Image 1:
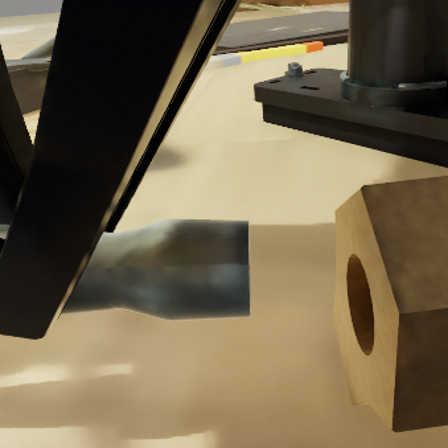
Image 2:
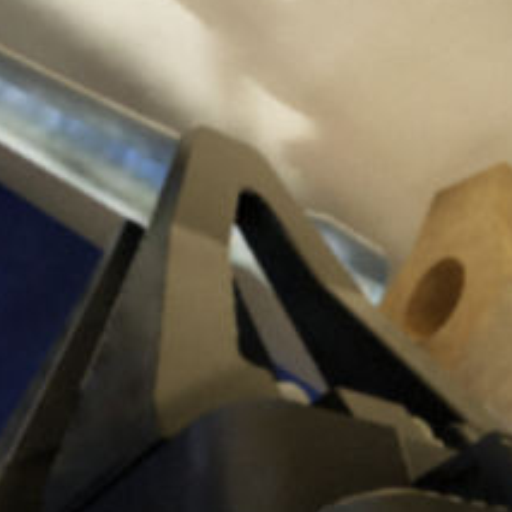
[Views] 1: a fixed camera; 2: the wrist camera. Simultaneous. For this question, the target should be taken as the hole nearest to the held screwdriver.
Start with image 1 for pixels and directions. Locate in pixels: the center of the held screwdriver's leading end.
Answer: (249, 268)

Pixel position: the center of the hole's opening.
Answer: (359, 304)

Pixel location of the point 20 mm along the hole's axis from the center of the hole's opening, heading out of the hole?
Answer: (254, 317)

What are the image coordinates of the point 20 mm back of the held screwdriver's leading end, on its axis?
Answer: (134, 270)

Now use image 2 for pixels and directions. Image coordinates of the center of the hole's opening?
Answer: (433, 298)

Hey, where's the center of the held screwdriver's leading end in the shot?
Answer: (359, 288)

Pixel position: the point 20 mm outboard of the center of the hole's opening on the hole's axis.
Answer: (355, 254)

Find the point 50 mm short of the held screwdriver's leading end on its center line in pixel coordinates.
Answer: (132, 165)

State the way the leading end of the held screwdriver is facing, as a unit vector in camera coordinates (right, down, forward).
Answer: [0.79, 0.46, 0.41]

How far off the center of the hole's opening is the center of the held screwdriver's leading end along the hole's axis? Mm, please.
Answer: 19.6 mm

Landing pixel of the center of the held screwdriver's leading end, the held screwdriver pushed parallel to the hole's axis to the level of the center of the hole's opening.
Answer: (438, 333)

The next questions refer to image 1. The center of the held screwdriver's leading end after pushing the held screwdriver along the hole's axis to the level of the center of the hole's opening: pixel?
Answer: (359, 255)

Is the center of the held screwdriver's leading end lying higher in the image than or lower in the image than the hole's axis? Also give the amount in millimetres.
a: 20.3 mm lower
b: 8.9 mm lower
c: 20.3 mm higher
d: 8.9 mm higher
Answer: d

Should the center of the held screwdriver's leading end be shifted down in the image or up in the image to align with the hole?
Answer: down

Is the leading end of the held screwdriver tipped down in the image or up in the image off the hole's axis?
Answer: down

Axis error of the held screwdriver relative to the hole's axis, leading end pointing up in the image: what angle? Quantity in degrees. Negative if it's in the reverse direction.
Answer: -6.0

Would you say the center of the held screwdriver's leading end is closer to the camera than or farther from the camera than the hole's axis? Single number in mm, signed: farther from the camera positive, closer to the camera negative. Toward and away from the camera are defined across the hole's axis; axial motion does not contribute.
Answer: -5.4

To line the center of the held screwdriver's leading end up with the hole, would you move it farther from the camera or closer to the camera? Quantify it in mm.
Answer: farther, 5.4 mm
